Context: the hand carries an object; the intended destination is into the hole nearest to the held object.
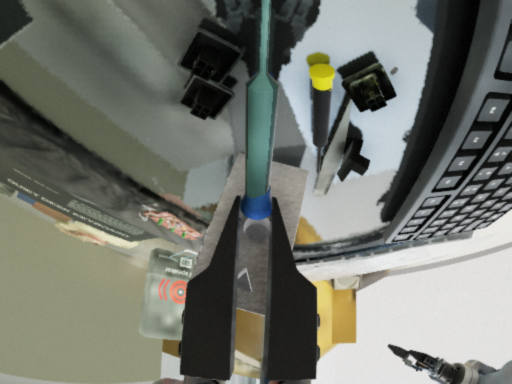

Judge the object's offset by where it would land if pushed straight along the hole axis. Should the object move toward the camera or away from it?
toward
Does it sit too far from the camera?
Yes.
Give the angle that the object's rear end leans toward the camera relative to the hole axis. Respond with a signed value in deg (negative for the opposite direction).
-14
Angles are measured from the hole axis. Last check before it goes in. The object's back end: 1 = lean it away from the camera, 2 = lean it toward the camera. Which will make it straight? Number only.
2
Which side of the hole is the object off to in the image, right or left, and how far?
Left, 1 mm
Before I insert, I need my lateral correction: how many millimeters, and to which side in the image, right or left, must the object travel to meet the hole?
1 mm, right
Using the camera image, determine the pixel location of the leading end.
[256, 208]
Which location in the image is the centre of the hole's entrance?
[257, 227]
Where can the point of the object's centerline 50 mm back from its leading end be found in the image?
[264, 70]
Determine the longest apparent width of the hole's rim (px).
29 px
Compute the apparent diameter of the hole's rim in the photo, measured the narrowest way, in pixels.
27 px
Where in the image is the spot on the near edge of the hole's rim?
[256, 241]
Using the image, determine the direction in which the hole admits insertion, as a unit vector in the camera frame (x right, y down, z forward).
[-0.03, 0.47, 0.88]
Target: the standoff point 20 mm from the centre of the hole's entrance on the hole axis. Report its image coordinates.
[260, 209]
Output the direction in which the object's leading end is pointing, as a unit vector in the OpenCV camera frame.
[-0.03, 0.67, 0.74]
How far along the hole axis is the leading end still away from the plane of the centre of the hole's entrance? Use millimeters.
18 mm
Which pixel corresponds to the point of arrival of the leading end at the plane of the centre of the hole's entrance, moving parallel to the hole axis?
[255, 225]
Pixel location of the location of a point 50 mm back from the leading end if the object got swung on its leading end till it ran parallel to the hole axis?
[265, 98]
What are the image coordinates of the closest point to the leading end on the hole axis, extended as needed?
[259, 211]
